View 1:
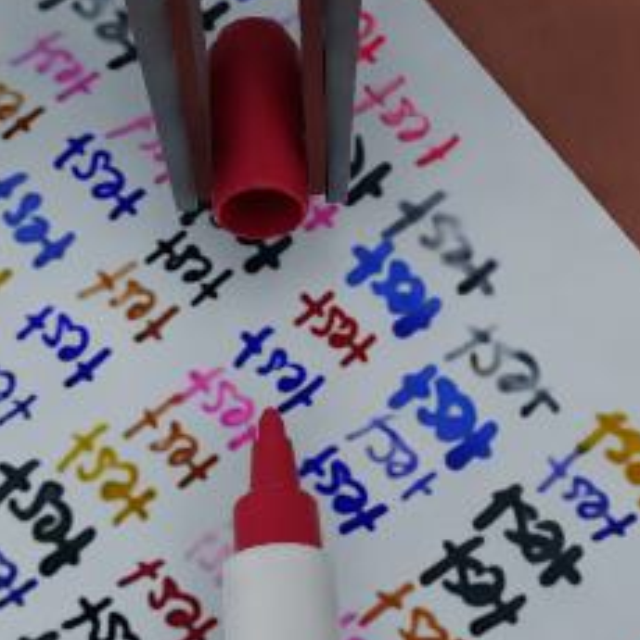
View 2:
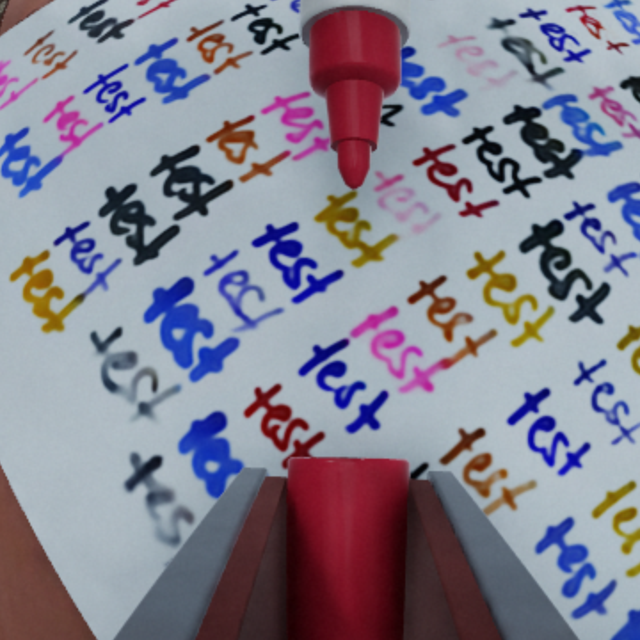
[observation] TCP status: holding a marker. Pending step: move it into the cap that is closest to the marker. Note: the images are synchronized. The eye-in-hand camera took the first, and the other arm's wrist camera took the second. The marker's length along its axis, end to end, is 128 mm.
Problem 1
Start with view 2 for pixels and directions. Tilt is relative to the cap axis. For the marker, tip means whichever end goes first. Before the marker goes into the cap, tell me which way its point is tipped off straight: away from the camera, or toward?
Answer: Away
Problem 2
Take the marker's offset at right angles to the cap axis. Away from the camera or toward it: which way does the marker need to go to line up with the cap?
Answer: away
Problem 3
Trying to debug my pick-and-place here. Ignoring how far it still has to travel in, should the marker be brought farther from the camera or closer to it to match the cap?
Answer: Farther
